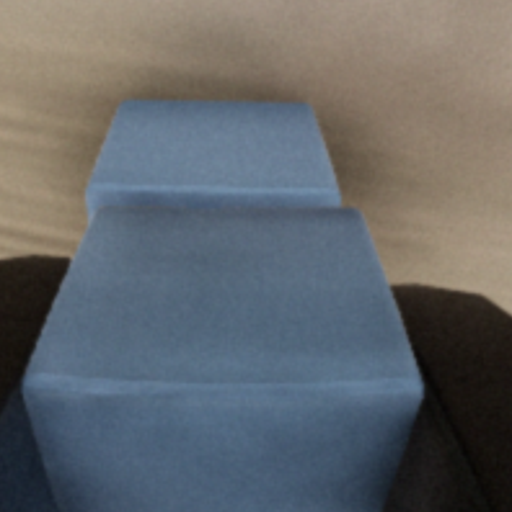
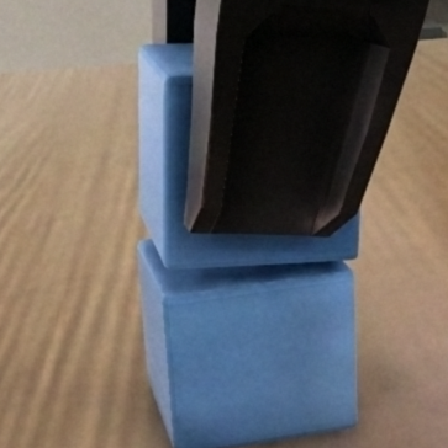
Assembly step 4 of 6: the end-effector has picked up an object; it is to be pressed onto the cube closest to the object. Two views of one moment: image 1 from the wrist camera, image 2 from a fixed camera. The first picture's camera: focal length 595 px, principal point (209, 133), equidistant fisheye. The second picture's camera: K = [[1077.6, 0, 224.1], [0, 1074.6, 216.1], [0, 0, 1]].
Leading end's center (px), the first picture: (226, 308)
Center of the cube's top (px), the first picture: (210, 290)
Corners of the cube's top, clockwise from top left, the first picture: (79, 188), (344, 195), (315, 366), (104, 359)
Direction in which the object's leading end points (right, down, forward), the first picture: [0.03, -0.38, 0.93]
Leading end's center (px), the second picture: (241, 234)
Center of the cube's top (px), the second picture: (238, 252)
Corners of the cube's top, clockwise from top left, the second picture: (135, 237), (302, 214), (356, 269), (160, 297)
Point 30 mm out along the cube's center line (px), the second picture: (224, 62)
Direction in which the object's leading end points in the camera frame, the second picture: [-0.02, 0.96, 0.28]
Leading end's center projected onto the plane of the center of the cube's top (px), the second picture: (243, 255)
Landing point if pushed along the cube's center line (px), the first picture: (227, 289)
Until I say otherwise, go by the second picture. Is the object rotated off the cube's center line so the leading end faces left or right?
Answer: Left
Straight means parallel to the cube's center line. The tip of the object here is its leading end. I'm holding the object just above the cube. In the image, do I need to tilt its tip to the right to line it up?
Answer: Yes
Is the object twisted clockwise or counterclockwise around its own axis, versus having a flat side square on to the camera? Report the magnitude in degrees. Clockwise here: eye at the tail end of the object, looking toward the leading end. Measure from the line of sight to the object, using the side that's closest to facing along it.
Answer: 13 degrees counterclockwise
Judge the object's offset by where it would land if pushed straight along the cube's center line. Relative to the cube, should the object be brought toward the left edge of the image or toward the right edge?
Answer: It should be brought toward the left edge.
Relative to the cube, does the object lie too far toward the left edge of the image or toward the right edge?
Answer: It lies too far toward the right edge.
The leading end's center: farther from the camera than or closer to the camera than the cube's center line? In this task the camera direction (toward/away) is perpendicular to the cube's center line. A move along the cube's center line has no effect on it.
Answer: Closer
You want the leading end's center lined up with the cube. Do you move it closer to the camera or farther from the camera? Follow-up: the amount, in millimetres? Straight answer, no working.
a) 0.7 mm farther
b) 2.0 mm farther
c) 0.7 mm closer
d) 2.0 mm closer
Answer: b
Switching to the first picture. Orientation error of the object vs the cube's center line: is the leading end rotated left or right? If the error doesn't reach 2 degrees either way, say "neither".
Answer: neither
